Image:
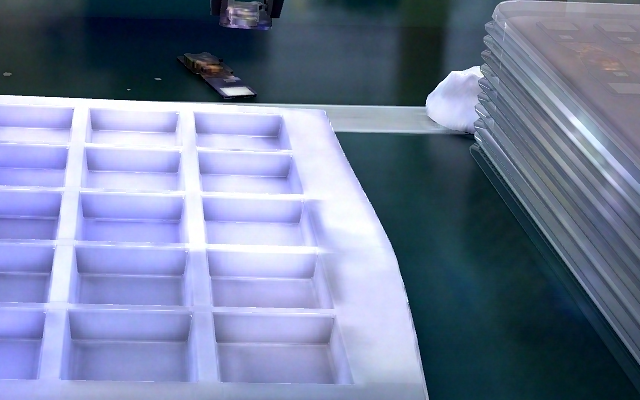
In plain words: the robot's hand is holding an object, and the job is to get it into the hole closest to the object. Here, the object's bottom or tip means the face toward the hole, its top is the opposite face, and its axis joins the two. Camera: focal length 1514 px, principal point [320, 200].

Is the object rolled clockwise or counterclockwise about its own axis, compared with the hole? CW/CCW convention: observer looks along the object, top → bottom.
Clockwise
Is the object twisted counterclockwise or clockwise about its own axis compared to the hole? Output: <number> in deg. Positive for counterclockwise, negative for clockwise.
-3.5
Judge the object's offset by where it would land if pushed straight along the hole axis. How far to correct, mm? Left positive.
-1.0 mm
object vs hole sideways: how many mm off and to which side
1.0 mm, left
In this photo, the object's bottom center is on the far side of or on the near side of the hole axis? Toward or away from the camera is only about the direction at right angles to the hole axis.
Far side
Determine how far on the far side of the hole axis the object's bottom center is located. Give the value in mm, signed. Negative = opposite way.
12.5
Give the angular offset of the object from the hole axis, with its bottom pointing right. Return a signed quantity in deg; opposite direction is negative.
-0.8
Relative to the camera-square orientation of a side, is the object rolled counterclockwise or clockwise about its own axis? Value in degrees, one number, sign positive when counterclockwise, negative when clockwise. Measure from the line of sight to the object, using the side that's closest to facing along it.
1.1
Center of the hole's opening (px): [241, 129]
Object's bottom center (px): [245, 17]
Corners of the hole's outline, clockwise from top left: [192, 110], [282, 114], [291, 149], [196, 146]
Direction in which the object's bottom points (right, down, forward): [-0.09, 0.92, 0.39]
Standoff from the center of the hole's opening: 55.7 mm
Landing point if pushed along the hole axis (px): [239, 121]
